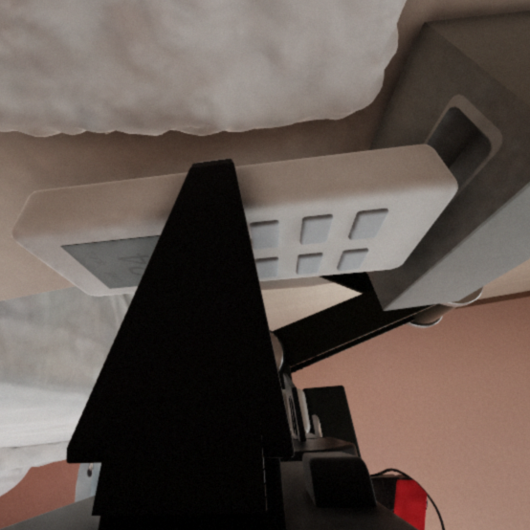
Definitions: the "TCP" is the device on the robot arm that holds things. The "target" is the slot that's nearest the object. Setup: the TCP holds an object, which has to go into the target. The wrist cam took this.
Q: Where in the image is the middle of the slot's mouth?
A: (425, 187)
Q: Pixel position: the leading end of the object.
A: (417, 214)
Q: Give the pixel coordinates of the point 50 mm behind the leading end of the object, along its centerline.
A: (277, 228)
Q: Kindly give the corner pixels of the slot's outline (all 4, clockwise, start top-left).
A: (452, 102), (496, 146), (405, 249), (384, 210)
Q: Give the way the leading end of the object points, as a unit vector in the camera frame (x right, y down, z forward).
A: [0.99, -0.10, -0.07]
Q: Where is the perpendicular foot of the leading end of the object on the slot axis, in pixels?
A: (414, 188)
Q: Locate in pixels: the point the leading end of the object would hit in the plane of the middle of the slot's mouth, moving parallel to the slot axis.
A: (428, 212)
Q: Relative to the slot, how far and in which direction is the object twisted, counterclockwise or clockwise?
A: It's twisted 2° counterclockwise.
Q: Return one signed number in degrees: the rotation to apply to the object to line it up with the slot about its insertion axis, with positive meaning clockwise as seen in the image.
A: 2
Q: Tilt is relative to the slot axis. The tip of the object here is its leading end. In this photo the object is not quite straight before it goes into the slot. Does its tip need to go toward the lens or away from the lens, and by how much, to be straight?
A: Away from the lens, 5°
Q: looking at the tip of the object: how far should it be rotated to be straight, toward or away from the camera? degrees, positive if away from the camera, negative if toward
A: +5°
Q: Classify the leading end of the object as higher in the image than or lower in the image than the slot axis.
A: Lower
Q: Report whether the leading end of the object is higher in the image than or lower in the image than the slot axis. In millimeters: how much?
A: Lower, 9.2 mm
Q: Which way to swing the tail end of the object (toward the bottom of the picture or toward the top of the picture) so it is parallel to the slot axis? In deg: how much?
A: Down, 1°
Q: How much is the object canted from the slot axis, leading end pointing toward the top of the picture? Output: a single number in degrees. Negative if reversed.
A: -1
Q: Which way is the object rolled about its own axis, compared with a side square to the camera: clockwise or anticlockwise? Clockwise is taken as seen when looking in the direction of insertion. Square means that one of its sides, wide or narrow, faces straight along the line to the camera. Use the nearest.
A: Anticlockwise
